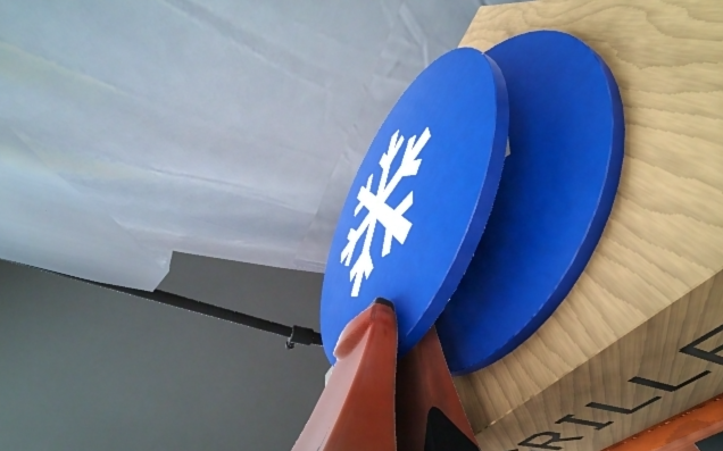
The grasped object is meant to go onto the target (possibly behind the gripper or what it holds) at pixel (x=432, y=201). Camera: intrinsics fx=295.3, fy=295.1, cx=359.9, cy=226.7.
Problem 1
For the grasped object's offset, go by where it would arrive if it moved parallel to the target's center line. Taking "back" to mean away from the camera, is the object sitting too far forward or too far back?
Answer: too far back
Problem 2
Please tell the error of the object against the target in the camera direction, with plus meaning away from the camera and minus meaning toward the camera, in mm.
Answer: +10.4 mm
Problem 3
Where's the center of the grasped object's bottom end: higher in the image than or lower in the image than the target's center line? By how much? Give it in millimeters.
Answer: lower, 12.3 mm
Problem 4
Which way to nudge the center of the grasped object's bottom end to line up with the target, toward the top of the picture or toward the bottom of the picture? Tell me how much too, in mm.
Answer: up, 12.3 mm
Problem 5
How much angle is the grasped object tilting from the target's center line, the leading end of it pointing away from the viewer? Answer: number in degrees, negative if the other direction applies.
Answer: -1
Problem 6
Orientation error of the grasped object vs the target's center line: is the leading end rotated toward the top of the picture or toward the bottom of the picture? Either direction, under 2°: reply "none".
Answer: none
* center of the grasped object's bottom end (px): [385, 210]
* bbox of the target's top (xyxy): [363, 28, 613, 376]
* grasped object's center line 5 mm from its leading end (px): [376, 207]
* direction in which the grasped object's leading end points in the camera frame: [0.90, 0.33, 0.28]
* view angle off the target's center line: 62°
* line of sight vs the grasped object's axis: 70°
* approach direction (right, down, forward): [0.90, 0.31, 0.30]
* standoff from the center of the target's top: 16.4 mm
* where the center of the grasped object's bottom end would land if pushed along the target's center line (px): [413, 221]
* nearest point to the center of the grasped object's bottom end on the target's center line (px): [402, 189]
